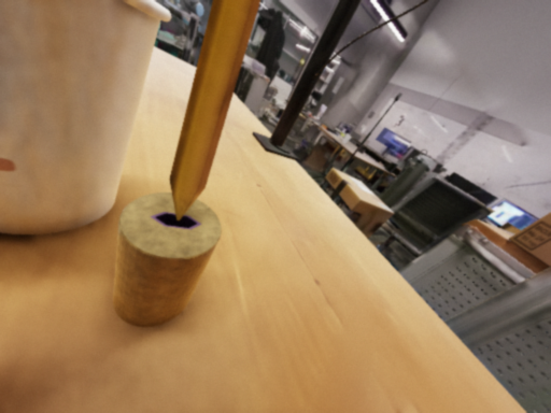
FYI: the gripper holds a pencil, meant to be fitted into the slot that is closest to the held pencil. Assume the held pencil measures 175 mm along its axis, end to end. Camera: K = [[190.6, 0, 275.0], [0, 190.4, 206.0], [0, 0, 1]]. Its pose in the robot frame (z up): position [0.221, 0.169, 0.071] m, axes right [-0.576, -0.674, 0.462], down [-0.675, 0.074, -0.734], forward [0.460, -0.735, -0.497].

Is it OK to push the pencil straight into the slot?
No. Swing the pencil's upper end 18° closer to the camera, pivoting on its lower end. Then push it straight in.

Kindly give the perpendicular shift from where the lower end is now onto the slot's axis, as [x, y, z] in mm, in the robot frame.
[0.3, 0.1, 0.0]

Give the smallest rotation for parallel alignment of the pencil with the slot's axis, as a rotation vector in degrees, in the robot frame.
[-8, -17, 0]
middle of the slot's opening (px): (177, 220)
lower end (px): (178, 220)
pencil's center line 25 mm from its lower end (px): (194, 158)
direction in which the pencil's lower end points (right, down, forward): [-0.36, 0.90, 0.24]
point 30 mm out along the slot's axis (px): (197, 153)
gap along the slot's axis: 0.5 mm
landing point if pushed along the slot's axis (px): (177, 221)
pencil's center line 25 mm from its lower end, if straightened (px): (194, 166)
